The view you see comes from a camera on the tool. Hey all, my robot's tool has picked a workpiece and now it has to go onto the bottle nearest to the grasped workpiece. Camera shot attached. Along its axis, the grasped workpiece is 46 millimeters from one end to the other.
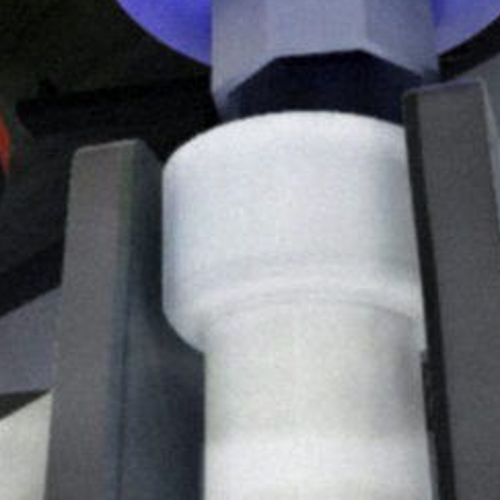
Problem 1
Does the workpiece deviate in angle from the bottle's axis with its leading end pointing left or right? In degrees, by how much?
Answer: 0°

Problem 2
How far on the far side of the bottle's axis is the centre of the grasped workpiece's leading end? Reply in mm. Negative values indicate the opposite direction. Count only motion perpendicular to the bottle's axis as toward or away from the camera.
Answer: 5.8

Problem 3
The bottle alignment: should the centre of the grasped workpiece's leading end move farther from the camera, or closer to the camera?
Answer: closer

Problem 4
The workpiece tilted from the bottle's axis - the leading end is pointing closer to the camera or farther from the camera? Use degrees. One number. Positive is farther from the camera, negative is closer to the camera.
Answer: -2

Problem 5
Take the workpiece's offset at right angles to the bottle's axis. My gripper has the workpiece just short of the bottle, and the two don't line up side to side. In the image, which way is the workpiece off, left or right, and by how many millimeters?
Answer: Left, 2.7 mm

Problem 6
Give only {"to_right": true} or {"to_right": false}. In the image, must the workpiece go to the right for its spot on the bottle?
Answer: {"to_right": true}

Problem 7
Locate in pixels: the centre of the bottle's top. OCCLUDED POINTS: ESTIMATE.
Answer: (327, 107)

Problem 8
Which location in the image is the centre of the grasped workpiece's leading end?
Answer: (304, 180)

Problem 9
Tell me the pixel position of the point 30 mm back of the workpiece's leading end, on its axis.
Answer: (317, 489)

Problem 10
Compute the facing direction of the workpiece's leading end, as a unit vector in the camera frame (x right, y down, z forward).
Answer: [0.03, -0.84, 0.54]

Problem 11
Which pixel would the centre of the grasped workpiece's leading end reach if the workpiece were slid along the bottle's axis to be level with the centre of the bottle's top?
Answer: (302, 138)

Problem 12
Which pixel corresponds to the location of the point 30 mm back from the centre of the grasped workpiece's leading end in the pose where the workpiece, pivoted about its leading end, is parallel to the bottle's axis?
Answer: (317, 486)
